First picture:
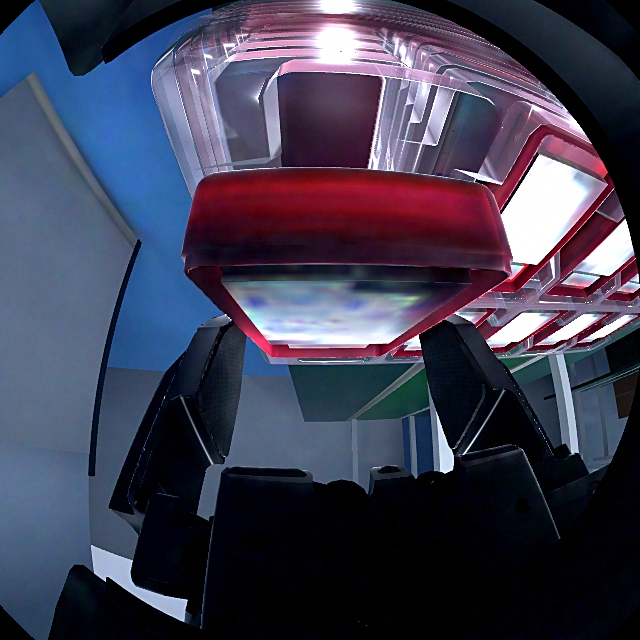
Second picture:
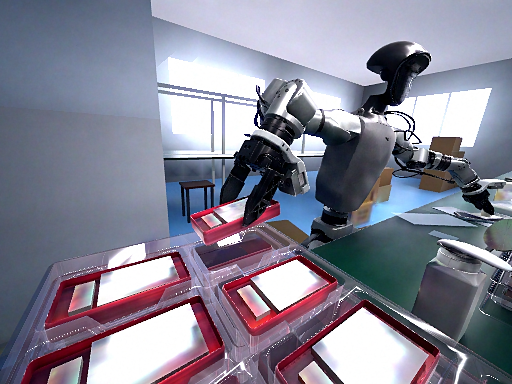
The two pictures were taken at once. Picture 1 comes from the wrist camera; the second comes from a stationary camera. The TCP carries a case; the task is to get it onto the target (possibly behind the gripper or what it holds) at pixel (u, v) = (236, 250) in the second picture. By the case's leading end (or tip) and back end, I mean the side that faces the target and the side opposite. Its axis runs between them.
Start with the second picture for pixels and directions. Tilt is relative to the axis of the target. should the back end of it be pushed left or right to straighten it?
right

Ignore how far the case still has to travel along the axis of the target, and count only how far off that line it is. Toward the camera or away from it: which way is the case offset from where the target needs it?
Toward

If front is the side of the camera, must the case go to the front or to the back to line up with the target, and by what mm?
To the back, 1.9 mm.

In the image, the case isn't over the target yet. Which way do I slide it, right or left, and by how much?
Left, 0.8 mm

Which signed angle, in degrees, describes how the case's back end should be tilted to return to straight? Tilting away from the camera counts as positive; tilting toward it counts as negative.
+5°

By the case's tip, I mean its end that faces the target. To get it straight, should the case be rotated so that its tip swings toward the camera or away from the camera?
Toward the camera

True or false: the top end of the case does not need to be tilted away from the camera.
False
